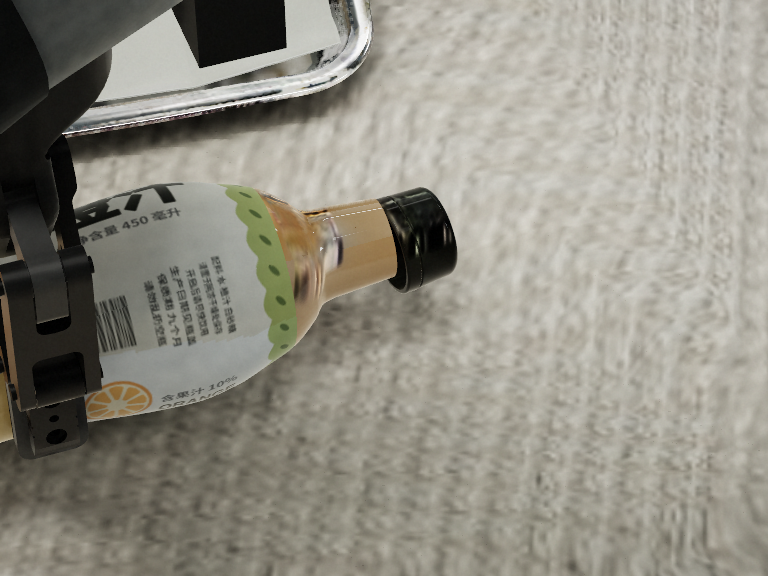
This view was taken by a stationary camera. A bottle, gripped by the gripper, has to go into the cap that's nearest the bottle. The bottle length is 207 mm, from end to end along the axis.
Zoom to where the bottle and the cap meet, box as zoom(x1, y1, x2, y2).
zoom(110, 90, 480, 460)
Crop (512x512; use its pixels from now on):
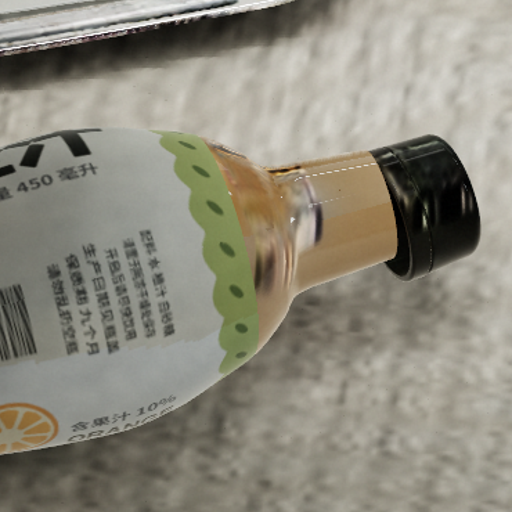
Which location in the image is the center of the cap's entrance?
[383, 218]
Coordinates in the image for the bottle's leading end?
[377, 204]
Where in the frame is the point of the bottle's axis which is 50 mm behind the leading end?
[171, 259]
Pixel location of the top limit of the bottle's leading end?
[362, 149]
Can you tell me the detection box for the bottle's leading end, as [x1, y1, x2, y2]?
[358, 149, 397, 258]
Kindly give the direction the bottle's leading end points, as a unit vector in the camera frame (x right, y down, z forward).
[0.94, -0.26, 0.24]
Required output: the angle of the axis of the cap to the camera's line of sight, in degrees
73°
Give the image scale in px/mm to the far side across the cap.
1.3
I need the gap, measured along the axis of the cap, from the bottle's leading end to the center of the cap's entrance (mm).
2.0 mm
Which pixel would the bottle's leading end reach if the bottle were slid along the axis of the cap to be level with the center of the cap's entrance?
[385, 201]
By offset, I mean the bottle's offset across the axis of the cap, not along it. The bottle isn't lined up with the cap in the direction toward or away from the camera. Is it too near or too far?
Too near
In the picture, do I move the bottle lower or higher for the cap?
Move it lower in the picture.
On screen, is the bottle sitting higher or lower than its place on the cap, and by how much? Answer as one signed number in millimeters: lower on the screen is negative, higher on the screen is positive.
+3.5 mm
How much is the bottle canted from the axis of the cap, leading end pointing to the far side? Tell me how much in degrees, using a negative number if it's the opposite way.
-3
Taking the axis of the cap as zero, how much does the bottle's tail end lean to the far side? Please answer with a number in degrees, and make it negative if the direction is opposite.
3
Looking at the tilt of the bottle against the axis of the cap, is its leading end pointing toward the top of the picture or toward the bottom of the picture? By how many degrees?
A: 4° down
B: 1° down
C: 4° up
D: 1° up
A
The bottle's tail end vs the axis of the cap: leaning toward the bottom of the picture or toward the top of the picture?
up
